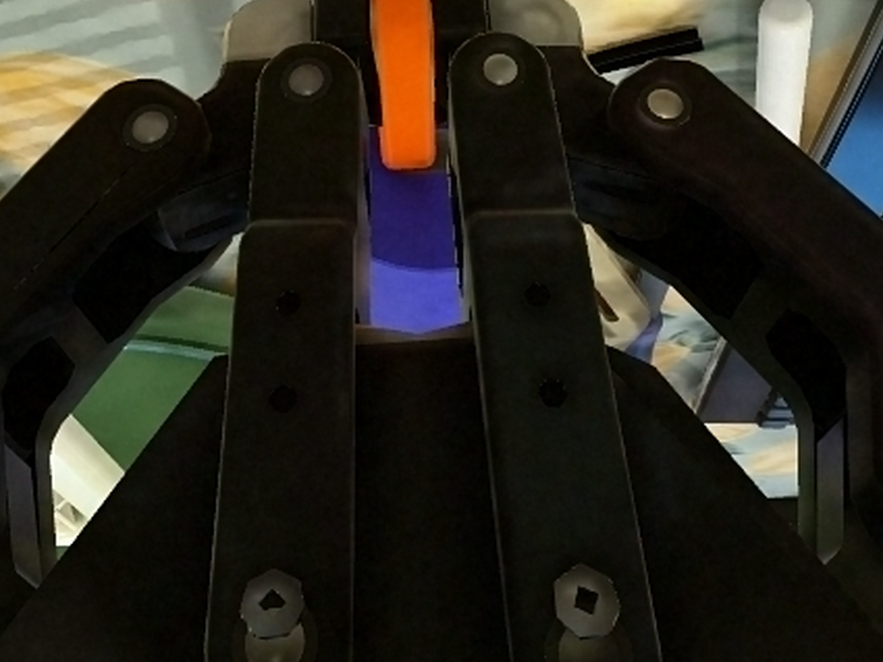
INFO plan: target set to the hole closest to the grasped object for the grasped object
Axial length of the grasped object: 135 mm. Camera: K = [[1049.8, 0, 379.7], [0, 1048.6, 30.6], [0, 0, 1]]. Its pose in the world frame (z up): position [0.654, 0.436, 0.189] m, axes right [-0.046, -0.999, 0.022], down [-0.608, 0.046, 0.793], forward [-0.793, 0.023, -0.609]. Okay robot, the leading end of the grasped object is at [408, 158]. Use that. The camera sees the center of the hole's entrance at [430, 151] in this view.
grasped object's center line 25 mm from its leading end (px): [405, 90]
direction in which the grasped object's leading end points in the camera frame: [0.05, 0.61, 0.79]

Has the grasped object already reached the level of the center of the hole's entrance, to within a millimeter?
yes
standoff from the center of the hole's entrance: 0.6 mm
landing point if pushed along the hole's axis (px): [408, 159]

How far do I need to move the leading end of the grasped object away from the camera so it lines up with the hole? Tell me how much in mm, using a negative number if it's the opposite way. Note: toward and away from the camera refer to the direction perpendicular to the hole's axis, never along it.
2.0

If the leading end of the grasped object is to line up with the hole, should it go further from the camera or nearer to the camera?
further

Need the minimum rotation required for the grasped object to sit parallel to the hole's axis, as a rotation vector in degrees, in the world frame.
[0, 0, 0]

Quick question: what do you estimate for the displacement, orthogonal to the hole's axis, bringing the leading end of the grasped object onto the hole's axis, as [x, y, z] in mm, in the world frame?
[0.0, -4.7, -1.9]

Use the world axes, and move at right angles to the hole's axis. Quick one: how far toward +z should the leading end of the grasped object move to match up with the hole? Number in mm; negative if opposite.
-1.9

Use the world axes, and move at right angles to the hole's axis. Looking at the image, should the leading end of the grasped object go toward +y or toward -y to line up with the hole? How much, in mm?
4.7 mm -y
